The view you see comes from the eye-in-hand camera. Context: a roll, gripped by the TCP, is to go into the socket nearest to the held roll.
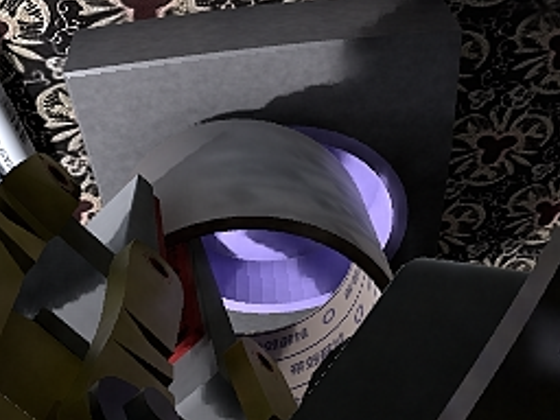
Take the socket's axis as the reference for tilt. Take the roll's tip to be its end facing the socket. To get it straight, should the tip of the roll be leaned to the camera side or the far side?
Lean it 16.8° to the camera side.
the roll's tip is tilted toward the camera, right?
no
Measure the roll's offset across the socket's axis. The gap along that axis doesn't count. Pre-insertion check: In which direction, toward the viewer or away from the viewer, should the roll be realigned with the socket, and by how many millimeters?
Away from the viewer, 17.3 mm
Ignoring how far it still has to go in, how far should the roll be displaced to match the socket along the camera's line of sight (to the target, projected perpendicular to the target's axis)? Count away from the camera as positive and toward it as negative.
+17.3 mm
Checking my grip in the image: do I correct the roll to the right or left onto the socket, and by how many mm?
Right, 12.3 mm
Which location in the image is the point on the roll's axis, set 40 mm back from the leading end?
(242,314)
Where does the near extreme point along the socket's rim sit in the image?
(271,140)
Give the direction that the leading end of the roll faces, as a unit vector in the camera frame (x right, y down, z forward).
[0.07, -0.46, 0.89]
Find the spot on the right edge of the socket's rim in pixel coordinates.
(392,220)
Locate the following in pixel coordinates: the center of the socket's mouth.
(278,232)
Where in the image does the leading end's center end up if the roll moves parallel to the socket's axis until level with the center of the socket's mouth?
(238,198)
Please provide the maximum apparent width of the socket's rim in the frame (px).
231 px
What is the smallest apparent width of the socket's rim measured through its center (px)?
163 px
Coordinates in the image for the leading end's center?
(240,239)
